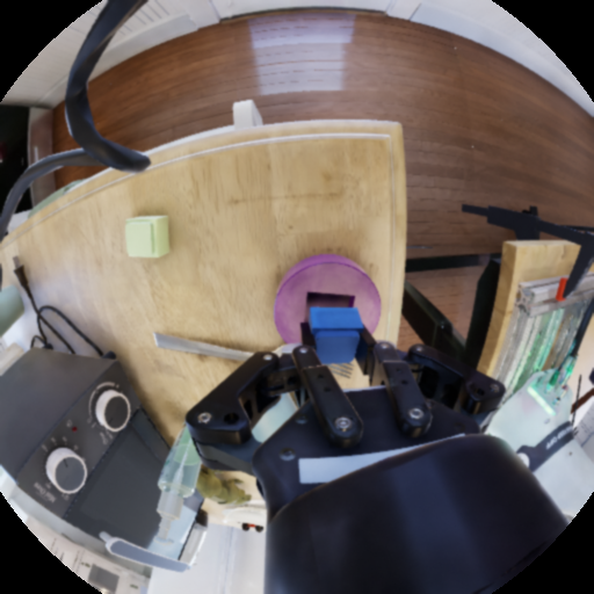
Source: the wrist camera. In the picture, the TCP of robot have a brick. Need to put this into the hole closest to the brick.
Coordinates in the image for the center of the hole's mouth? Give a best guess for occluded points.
x=328, y=315
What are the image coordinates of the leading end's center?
x=330, y=324
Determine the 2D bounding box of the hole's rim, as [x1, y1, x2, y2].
[303, 291, 355, 336]
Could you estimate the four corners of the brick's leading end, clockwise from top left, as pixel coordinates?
x=309, y=306, x=357, y=307, x=348, y=340, x=306, y=340
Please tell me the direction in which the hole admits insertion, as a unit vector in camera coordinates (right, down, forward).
[0.01, -0.41, 0.91]
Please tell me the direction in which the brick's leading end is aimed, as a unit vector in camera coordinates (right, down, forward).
[-0.04, -0.61, 0.79]
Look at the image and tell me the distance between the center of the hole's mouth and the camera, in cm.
18.7 cm
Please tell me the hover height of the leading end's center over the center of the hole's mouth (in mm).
18
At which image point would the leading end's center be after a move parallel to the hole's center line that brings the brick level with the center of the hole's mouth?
x=328, y=312
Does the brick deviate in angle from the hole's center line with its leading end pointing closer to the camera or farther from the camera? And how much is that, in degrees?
14 degrees closer
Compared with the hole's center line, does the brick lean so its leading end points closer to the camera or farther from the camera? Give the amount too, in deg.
14 degrees closer
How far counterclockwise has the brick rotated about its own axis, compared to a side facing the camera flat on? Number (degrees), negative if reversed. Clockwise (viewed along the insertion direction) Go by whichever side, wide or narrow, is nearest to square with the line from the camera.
-16
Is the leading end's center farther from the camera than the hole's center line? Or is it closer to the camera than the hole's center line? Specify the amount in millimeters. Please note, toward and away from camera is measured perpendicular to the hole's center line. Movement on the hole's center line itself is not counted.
2 mm closer
